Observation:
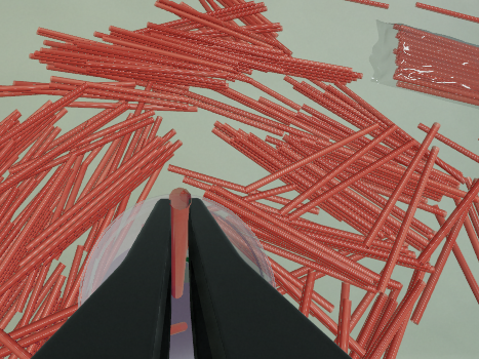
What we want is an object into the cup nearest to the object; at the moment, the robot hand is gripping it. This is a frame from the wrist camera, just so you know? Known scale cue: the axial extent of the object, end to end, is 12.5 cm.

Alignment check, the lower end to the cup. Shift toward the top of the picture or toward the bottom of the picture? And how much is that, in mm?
0 mm

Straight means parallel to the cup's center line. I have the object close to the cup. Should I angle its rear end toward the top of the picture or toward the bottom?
Bottom

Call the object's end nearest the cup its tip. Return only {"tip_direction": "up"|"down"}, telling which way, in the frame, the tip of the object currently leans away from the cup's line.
{"tip_direction": "down"}

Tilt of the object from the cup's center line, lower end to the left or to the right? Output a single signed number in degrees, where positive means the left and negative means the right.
-0.1
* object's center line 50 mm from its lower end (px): (177, 268)

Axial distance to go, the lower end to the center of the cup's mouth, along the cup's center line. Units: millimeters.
Hard to tell from nearly end-on: roughly 0 to 16 mm. A side view would settle it.
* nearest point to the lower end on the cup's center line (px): (178, 291)
